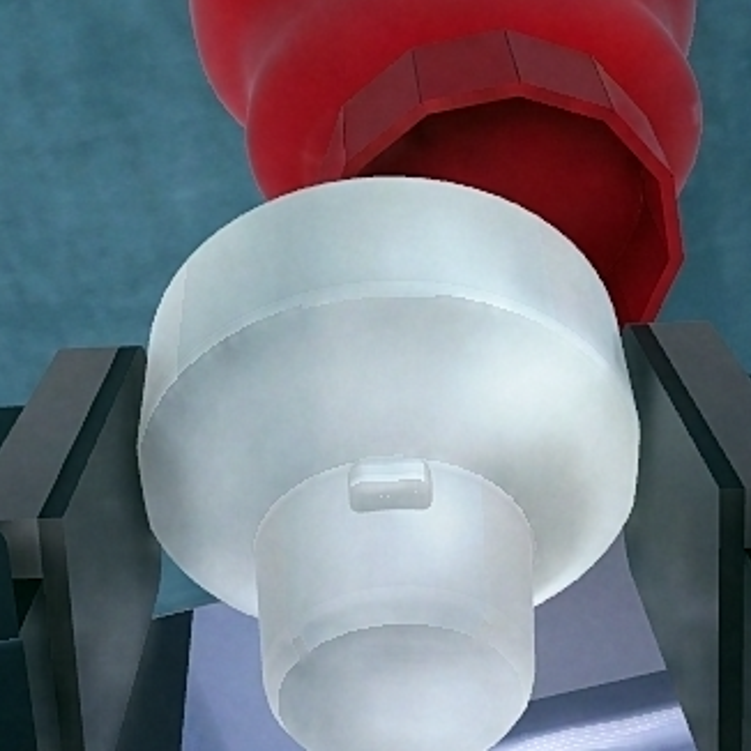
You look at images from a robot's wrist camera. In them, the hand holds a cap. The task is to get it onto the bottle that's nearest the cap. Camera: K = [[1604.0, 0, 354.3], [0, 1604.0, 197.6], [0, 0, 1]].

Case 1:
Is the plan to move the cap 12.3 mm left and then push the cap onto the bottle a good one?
No. That move goes the wrong way. Tilt the cap's rear end 2° right and 9° toward the camera, pivoting on its leading end. Shift the cap 12.3 mm right. Then push it straight on.
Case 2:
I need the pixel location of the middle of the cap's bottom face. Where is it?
(383, 361)
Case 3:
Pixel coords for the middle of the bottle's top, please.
(501, 252)
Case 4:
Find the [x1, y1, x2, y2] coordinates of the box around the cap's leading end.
[149, 173, 618, 519]
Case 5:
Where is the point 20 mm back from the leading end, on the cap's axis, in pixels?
(392, 534)
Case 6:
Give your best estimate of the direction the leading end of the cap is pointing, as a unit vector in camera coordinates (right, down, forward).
[-0.02, -0.60, 0.80]
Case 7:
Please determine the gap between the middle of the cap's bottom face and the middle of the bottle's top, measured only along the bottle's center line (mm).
15.1 mm
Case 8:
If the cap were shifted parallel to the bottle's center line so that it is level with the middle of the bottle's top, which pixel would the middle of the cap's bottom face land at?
(376, 276)
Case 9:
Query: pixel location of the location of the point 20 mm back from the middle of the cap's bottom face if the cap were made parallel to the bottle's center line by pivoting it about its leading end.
(395, 502)
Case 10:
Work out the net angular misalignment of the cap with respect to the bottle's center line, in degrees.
10°
